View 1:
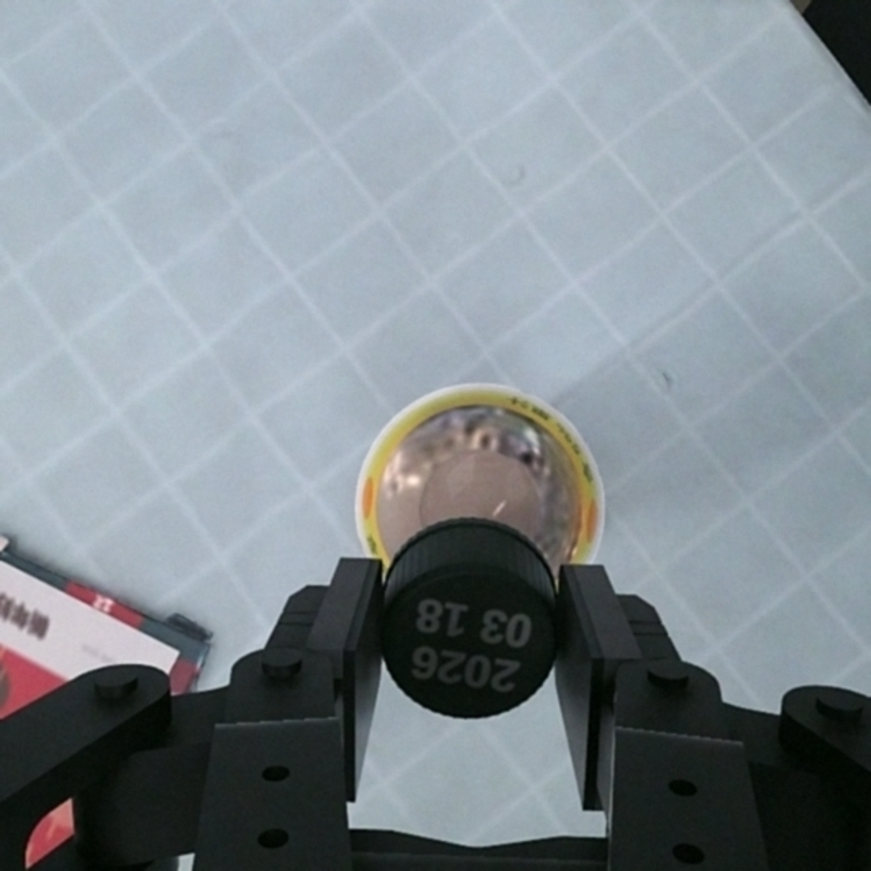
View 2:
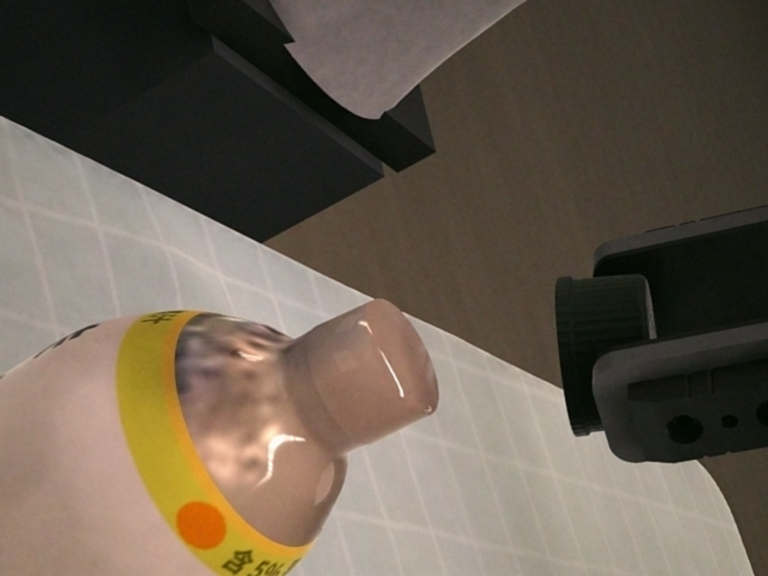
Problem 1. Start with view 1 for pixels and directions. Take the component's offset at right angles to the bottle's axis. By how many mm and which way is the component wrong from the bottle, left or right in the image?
2.1 mm left
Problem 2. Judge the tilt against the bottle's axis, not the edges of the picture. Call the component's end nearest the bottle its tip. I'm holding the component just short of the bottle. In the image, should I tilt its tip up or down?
Down
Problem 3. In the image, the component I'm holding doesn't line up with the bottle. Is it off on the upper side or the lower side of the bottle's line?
lower
